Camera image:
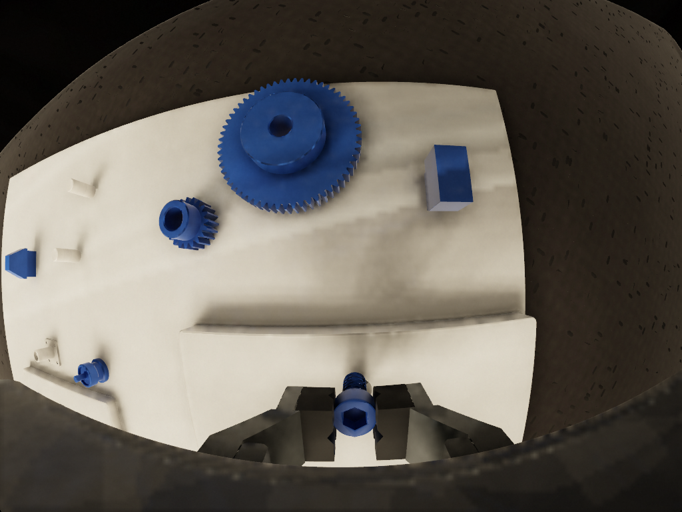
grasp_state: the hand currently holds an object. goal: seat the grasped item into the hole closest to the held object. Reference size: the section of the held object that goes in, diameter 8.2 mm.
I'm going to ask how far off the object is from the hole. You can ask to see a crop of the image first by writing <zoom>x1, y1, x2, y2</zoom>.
<zoom>310, 340, 410, 440</zoom>
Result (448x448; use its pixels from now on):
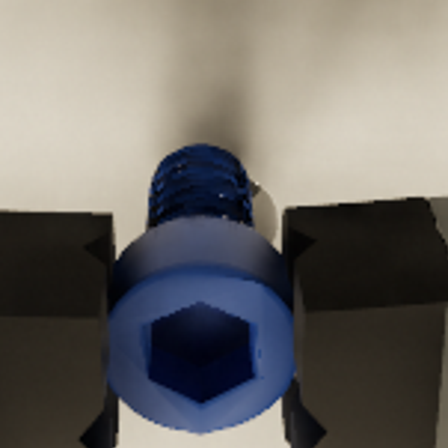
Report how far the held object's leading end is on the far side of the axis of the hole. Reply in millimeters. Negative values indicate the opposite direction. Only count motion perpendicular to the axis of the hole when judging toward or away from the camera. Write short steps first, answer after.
Leading end at (199, 187), hole at (223, 223)
Gap along the axis ≈ 1.8 mm
Pushed straight in, it lands at (199, 179)
Its miss has a component of 45.4 px to the near side
Scale that way ≈ 10.71 px/mm
Offset = 45.4 / 10.71 = 4.2 mm
So: -4.2
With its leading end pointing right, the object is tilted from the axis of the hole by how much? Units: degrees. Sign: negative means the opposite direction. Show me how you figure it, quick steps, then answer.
Leading end at (199, 187)
20 mm back along its center line: (200, 294)
If it were straight, that would be at (200, 291)
The difference has a component of 0.6 px left
At about 14.68 px/mm, that's 0.6 / 14.68 = 0.0 mm
Its tail end leans asin(0.0 / 20) = 0° that way
So: 0
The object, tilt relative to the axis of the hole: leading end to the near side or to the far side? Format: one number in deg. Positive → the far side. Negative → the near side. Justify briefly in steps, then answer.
Leading end at (199, 187)
20 mm back along its center line: (200, 294)
If it were straight, that would be at (200, 291)
The difference has a component of 3.3 px to the far side
At about 12.7 px/mm, that's 3.3 / 12.7 = 0.3 mm
Its tail end leans asin(0.3 / 20) = 1° that way, so its leading end points to the near side
So: -1
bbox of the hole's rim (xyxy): [171, 175, 276, 270]
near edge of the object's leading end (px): (198, 140)
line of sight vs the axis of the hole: 23°
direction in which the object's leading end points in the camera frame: [0.04, 0.04, 1.00]
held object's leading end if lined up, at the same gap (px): (224, 232)
